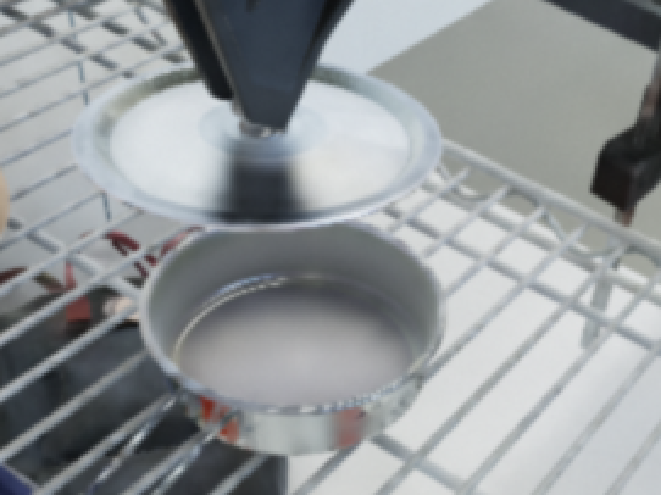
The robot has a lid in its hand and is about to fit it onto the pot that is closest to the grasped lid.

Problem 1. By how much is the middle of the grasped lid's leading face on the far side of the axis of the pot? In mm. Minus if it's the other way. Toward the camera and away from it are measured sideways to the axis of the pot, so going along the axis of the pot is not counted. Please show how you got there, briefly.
Lower end at (265, 142), pot at (298, 300)
Gap along the axis ≈ 63.2 mm
Pushed straight on, it lands at (273, 307)
Its miss has a component of 6.7 px toward the camera
Scale that way ≈ 2.06 px/mm
Offset = 6.7 / 2.06 = 3.3 mm
Answer: -3.3
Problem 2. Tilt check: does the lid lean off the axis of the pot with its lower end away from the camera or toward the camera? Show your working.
Lower end at (265, 142)
10 mm back along its center line: (262, 110)
If it were straight, that would be at (263, 112)
The difference has a component of 2.0 px away from the camera
At about 2.0 px/mm, that's 2.0 / 2.0 = 1.0 mm
Its top leans asin(1.0 / 10) = 6° that way, so its lower end points toward the camera
Answer: Toward
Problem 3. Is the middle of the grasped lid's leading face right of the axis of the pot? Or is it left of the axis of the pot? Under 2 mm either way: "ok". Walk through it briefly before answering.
Lower end at (265, 142), pot at (298, 300)
Gap along the axis ≈ 63.2 mm
Pushed straight on, it lands at (273, 307)
Its miss has a component of 25.4 px left
Scale that way ≈ 3.16 px/mm
Offset = 25.4 / 3.16 = 8.0 mm
Answer: Left
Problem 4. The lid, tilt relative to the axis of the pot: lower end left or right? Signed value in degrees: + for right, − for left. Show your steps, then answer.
Lower end at (265, 142)
10 mm back along its center line: (262, 110)
If it were straight, that would be at (263, 112)
The difference has a component of 0.6 px left
At about 3.77 px/mm, that's 0.6 / 3.77 = 0.2 mm
Its top leans asin(0.2 / 10) = 1° that way, so its lower end points right
Answer: 1
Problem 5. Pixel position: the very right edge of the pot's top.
(447, 297)
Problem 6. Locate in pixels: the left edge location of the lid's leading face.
(102, 141)
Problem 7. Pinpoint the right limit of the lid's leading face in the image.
(416, 143)
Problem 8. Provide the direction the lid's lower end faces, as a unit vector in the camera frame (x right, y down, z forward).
[-0.13, 0.76, 0.64]
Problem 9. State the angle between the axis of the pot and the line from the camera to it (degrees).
48
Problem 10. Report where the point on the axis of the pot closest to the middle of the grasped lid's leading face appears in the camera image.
(294, 136)
